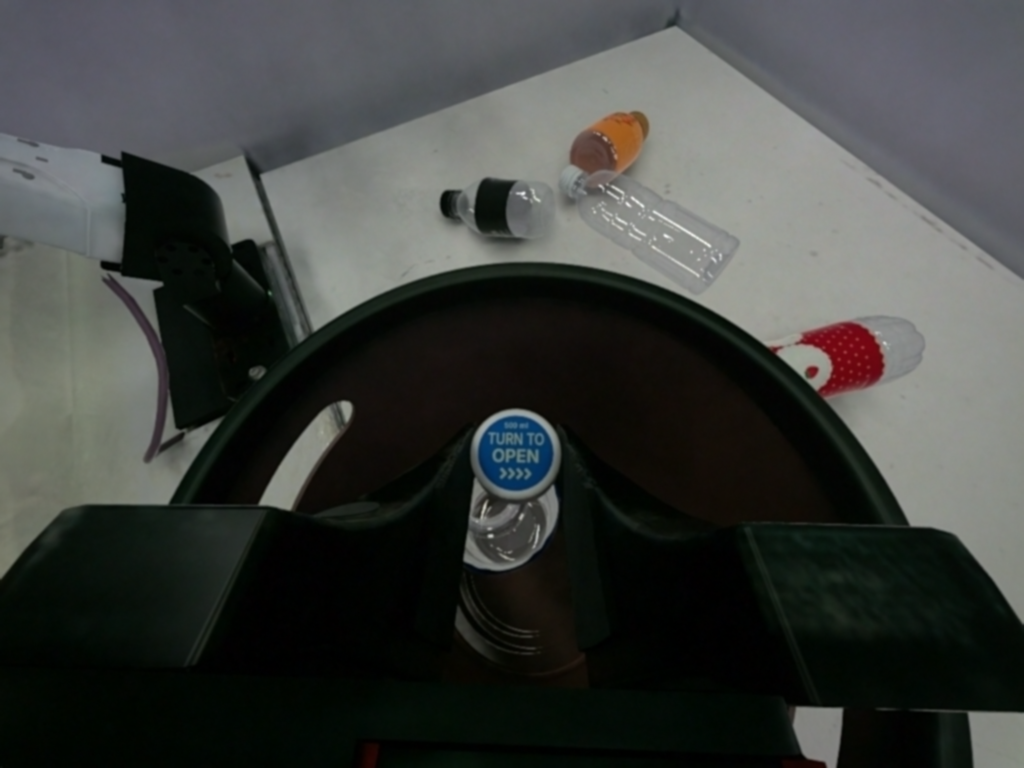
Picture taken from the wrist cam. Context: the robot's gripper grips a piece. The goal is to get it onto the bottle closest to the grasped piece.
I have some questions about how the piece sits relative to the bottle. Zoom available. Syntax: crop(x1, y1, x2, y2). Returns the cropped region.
crop(370, 340, 610, 580)
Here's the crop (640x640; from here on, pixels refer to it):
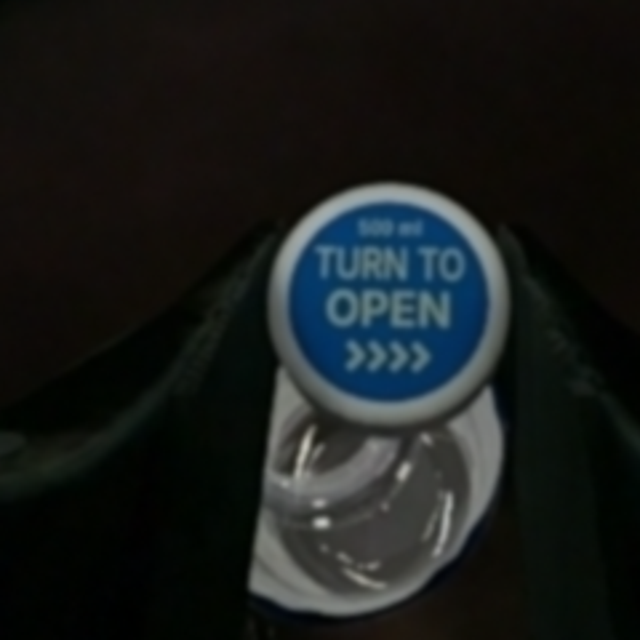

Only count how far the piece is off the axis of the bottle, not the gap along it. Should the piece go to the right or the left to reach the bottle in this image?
The left

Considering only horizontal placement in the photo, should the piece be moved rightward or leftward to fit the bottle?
It should be moved leftward.

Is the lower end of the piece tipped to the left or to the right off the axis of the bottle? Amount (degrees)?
Left, 1 deg

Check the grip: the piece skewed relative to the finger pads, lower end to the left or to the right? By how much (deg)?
0 deg

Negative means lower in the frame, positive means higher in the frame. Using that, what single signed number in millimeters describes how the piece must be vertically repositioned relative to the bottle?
-9 mm

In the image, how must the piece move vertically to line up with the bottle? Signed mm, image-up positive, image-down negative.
-9 mm
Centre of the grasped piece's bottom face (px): (390, 319)
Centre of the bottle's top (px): (303, 393)
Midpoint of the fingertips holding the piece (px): (391, 214)
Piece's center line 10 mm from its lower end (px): (389, 306)
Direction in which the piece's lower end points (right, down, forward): [0.03, 0.36, 0.93]
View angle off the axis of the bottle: 11 deg

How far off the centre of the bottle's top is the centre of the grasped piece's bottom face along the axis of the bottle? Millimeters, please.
Unclear from nearly end-on: roughly 1 to 17 mm. A side view would settle it.
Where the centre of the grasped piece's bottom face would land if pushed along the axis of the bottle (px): (391, 327)
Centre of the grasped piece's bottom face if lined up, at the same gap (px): (299, 387)
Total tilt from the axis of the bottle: 3 deg
